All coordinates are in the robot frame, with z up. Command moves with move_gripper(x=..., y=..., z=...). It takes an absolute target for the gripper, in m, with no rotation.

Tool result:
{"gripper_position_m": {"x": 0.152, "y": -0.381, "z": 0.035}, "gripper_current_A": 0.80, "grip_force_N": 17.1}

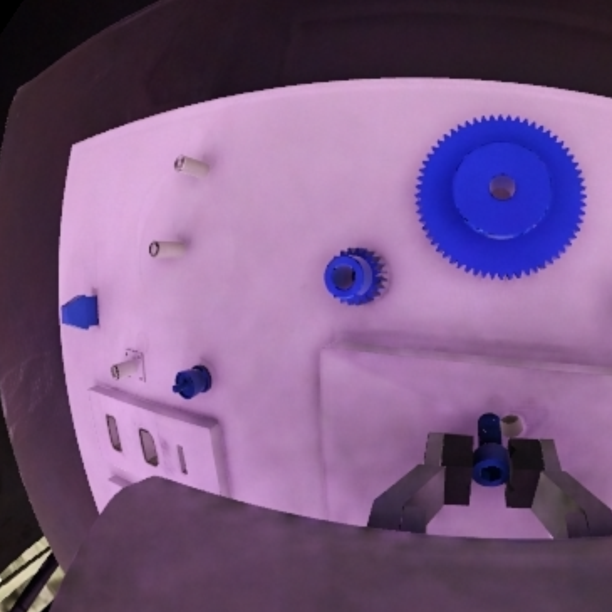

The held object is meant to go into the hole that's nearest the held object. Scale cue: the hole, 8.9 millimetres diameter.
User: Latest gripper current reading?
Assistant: 0.80 A
